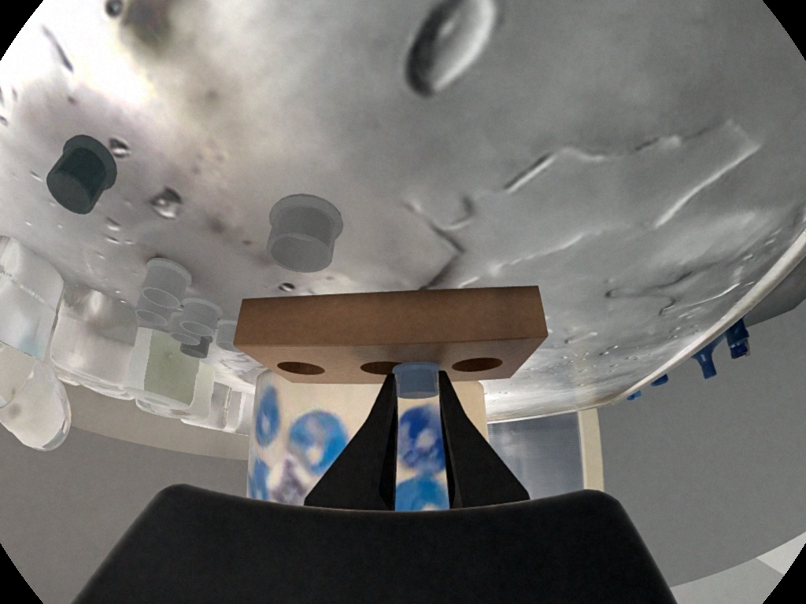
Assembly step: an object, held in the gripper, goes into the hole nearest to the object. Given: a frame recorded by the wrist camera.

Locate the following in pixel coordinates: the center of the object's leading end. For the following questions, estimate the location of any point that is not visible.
(416, 368)
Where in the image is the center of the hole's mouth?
(386, 368)
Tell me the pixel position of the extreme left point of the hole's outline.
(360, 368)
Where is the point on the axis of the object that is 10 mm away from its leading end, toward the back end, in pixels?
(417, 389)
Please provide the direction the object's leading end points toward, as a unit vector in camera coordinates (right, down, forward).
[-0.02, -0.89, 0.46]
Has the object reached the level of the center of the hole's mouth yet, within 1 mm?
Yes
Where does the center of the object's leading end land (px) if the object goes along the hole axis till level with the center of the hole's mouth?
(416, 366)
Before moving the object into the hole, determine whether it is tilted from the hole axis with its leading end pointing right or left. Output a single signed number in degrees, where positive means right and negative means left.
-1.0
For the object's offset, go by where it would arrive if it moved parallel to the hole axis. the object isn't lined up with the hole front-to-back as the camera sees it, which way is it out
forward, toward the camera
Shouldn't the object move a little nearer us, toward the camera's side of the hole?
No
